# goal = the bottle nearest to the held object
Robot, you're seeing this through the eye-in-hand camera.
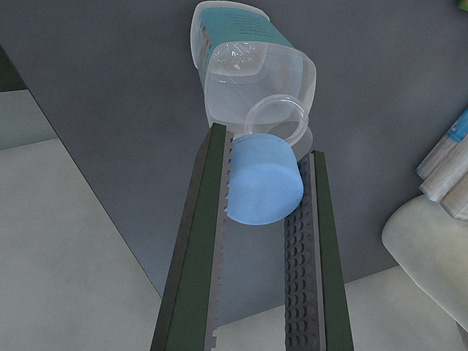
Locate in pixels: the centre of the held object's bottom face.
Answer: (256, 164)

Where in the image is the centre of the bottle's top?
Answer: (277, 125)

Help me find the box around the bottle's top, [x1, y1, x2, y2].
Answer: [244, 95, 308, 152]

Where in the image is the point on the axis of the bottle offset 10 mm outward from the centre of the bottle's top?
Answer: (283, 136)

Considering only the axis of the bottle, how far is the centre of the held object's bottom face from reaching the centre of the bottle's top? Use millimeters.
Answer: 33.7 mm

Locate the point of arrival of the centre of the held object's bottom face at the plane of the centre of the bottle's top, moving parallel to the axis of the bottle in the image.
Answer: (240, 122)

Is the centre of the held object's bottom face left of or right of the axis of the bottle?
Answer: Left

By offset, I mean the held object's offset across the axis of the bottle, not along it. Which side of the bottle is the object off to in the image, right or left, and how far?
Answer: Left, 15.8 mm

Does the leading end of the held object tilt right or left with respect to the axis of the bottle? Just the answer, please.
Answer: Right

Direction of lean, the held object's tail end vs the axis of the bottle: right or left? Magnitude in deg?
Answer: Left, 7°

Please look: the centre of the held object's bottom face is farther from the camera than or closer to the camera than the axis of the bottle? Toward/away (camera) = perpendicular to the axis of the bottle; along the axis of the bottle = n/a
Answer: Closer

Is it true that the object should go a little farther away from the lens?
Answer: Yes
